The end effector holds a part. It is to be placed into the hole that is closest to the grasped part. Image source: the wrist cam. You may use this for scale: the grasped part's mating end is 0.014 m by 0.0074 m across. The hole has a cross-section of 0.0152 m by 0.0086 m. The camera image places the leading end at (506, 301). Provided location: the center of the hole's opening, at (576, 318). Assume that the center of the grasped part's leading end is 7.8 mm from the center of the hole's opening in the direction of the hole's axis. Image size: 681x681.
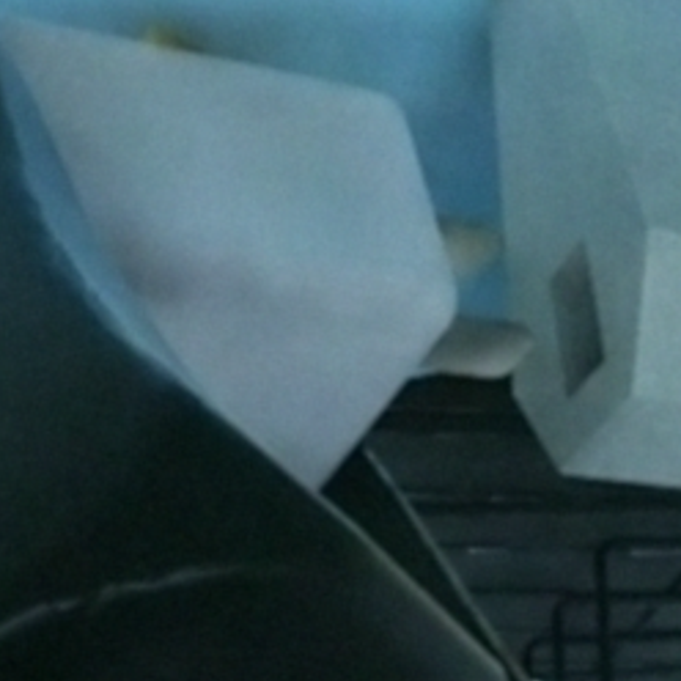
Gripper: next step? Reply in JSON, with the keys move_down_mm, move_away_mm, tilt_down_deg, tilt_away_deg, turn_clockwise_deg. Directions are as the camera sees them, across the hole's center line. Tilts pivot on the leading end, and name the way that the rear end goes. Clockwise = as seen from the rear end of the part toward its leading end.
{"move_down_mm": 0.5, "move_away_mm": -0.6, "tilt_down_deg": 0, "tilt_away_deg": 9, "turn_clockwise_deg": 6}
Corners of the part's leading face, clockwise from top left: (506, 226), (542, 335), (505, 379), (472, 270)
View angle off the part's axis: 57.4°
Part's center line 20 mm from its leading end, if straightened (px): (316, 271)
